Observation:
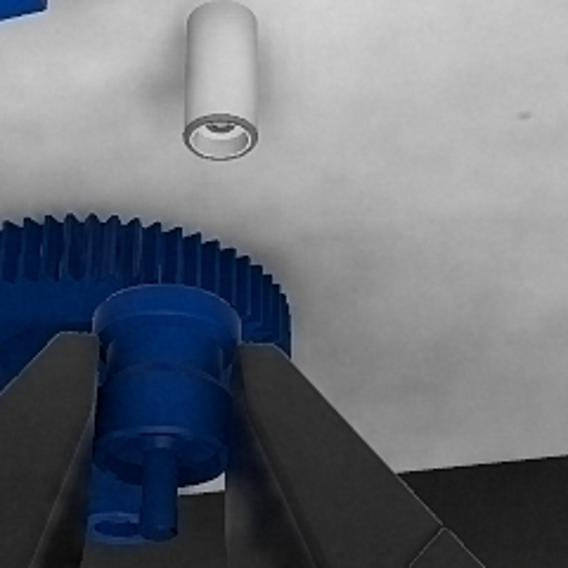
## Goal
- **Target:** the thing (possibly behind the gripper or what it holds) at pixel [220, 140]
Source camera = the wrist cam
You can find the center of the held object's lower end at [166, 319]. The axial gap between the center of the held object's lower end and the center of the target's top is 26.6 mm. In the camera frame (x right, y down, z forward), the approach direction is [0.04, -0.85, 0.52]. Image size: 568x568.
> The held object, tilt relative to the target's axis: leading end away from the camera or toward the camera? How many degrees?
away, 1 degree
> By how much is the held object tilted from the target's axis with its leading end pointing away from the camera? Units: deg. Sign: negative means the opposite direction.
1
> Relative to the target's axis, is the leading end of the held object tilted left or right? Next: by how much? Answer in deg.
0 degrees
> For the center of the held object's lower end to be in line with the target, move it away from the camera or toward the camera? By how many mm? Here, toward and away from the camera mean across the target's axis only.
away, 6.7 mm
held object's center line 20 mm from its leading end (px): [158, 511]
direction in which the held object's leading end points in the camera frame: [0.04, -0.84, 0.54]
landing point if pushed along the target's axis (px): [174, 102]
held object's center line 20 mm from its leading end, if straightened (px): [160, 513]
